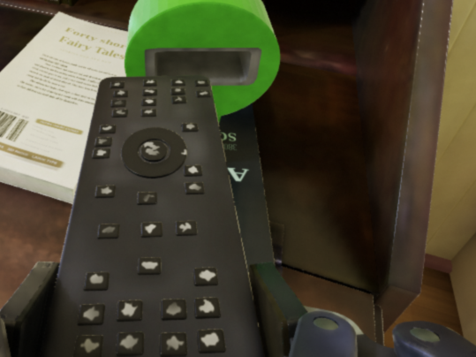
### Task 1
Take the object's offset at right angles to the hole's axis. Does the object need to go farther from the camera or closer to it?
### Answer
Farther from the camera, by 15 mm.

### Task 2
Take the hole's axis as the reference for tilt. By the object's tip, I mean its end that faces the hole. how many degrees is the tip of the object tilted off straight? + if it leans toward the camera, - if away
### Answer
-8°

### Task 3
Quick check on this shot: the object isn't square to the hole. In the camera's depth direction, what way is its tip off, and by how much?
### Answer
Away from the camera, 8°

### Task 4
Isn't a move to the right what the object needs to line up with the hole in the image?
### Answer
Yes

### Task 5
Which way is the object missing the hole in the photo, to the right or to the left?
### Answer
It's missing it to the left.

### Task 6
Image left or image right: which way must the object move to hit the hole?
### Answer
Image right
